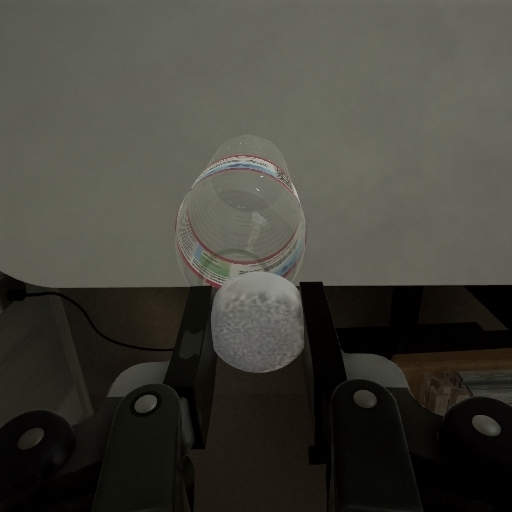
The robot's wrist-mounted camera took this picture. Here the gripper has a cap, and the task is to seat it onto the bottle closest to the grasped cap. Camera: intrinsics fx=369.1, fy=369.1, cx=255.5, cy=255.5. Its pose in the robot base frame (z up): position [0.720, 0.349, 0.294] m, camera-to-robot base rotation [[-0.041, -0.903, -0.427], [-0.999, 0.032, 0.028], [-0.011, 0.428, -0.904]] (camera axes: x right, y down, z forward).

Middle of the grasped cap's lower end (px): [258, 312]
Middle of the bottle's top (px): [232, 297]
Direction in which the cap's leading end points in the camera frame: [0.02, -0.42, 0.91]
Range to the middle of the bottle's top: 13.0 cm
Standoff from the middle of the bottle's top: 16.8 mm
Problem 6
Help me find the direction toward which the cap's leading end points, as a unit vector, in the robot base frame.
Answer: [-0.01, 0.00, -1.00]
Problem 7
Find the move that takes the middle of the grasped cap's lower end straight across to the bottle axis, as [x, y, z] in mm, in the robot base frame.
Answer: [-4.7, 9.2, 0.0]
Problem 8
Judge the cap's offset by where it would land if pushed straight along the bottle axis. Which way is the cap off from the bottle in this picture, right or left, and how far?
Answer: Right, 8.6 mm
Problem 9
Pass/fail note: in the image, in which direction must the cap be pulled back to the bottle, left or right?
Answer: Left
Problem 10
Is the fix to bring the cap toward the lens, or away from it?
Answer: Away from the lens, 5.7 mm.
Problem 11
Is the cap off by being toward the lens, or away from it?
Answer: Toward the lens, 5.7 mm.
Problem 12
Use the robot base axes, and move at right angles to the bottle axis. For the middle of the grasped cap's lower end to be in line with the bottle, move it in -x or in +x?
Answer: -x
